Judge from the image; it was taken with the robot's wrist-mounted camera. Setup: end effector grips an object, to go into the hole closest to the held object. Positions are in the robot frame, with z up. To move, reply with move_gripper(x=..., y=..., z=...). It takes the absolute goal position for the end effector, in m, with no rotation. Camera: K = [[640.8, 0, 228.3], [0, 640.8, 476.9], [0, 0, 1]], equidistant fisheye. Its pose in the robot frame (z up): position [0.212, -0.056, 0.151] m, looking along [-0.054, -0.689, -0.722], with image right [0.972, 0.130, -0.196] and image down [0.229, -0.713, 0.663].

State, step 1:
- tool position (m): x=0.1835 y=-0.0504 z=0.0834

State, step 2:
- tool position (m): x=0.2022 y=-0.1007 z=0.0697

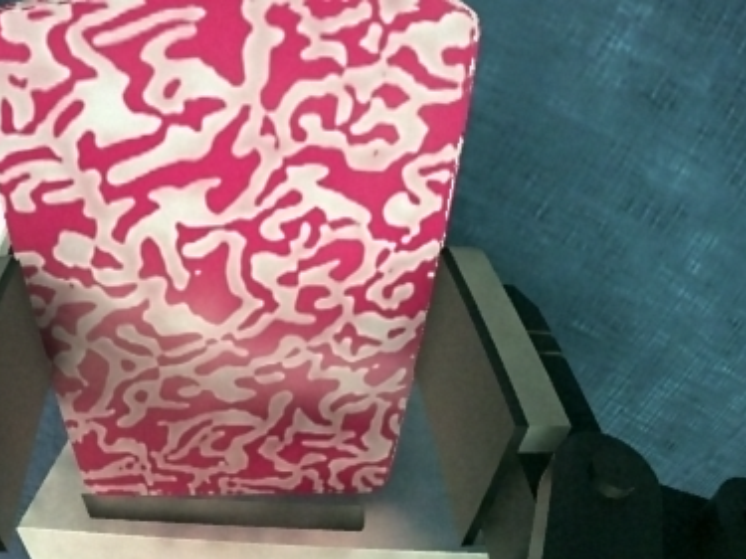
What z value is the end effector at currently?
0.0697

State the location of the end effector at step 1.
x=0.1835 y=-0.0504 z=0.0834
